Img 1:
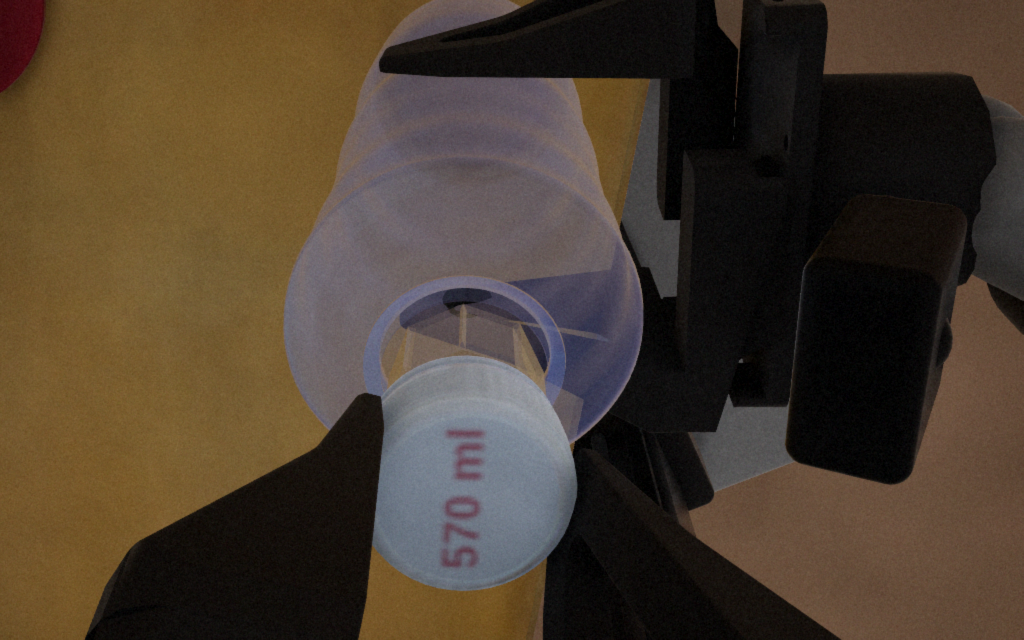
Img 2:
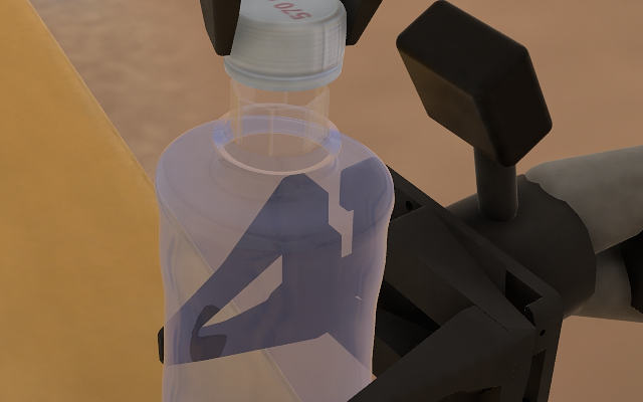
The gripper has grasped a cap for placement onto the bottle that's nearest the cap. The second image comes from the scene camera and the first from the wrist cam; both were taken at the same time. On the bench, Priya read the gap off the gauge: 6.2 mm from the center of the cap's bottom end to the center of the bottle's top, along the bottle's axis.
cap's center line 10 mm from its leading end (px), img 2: (283, 34)
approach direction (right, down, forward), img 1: [-0.03, -0.44, 0.90]
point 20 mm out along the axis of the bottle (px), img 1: (464, 484)
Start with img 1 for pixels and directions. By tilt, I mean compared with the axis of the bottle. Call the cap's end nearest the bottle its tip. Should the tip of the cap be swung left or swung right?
It should be swung right.
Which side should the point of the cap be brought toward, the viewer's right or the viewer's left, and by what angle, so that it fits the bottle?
The viewer's right, 2.8°
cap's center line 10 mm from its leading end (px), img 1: (465, 473)
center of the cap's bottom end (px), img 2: (283, 68)
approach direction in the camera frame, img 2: [-0.05, 0.81, 0.58]
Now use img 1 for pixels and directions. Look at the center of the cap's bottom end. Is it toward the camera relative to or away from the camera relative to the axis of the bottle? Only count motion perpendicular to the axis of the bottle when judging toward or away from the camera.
away
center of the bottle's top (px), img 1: (465, 415)
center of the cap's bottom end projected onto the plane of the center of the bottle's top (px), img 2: (282, 88)
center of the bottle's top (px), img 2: (279, 85)
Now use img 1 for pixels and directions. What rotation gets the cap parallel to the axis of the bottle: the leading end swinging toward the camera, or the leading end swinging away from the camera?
toward
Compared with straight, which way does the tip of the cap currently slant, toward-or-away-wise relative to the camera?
Away from the camera
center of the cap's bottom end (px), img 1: (463, 444)
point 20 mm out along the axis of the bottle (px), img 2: (282, 20)
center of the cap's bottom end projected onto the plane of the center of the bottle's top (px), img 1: (463, 424)
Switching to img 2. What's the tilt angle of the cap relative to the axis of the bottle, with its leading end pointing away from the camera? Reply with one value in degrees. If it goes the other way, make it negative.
-6.7
